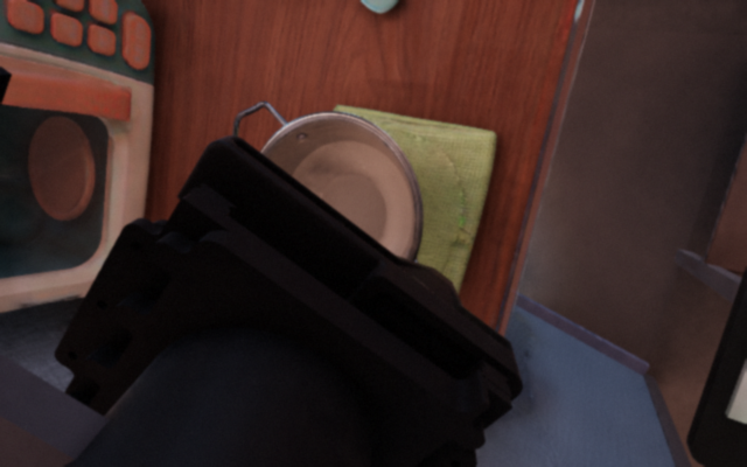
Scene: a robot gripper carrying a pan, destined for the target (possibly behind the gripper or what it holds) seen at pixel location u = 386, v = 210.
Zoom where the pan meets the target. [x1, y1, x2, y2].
[90, 57, 500, 467]
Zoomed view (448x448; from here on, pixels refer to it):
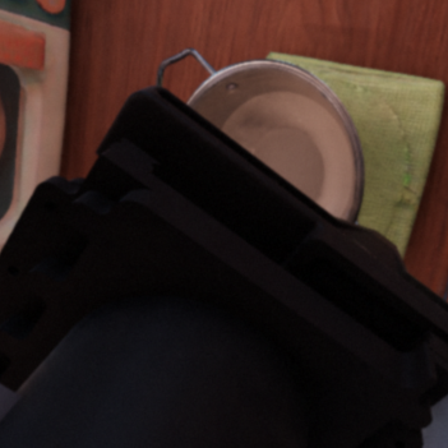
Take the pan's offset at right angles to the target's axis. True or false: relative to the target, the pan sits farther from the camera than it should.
True
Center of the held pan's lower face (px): (287, 170)
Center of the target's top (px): (324, 167)
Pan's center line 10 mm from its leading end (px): (277, 171)
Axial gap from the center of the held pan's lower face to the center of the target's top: 30.0 mm
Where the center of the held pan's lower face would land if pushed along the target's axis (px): (312, 167)
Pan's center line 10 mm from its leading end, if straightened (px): (277, 171)
